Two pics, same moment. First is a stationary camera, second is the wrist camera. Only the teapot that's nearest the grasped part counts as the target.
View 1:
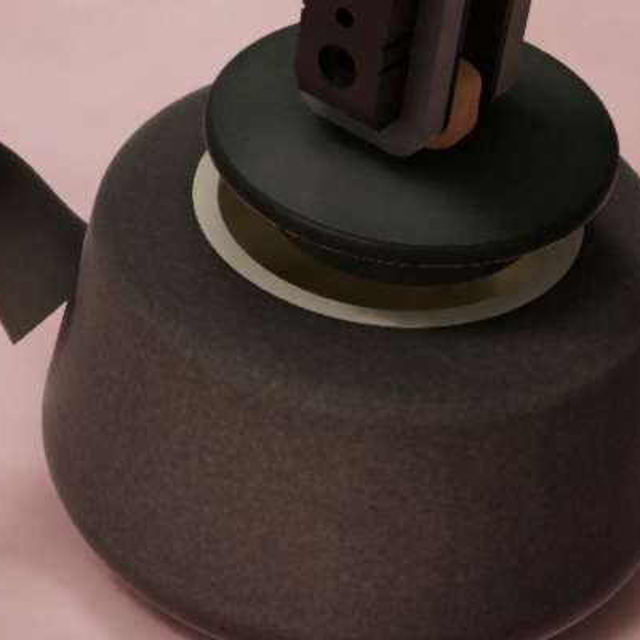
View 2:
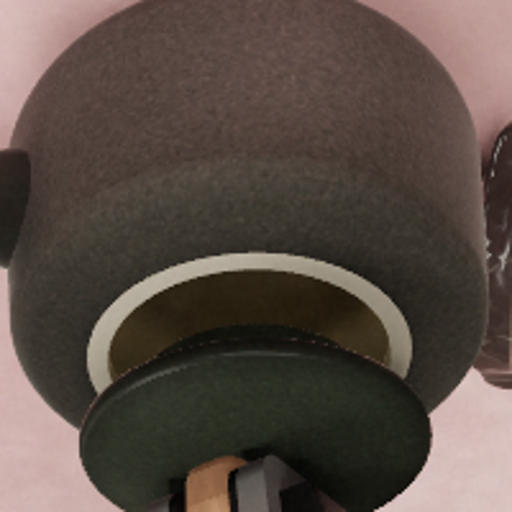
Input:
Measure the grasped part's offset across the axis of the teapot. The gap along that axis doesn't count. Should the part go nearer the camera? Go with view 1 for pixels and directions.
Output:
No
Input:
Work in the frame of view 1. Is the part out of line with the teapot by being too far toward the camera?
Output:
Yes
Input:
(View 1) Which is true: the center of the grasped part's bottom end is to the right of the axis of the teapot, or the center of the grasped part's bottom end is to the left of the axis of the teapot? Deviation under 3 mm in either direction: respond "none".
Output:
none
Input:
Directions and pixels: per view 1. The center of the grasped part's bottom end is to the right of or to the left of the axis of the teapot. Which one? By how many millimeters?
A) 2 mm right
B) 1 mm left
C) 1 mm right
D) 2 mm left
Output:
A
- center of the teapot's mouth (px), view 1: [389, 202]
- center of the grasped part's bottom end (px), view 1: [403, 198]
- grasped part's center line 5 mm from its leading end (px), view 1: [407, 171]
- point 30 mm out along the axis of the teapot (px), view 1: [410, 33]
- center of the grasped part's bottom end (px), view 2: [251, 397]
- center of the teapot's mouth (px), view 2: [248, 368]
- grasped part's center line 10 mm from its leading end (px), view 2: [253, 444]
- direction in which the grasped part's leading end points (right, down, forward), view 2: [-0.01, -0.76, 0.64]
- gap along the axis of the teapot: 4 mm
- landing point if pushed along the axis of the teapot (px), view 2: [250, 381]
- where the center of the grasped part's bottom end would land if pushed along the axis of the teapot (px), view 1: [401, 218]
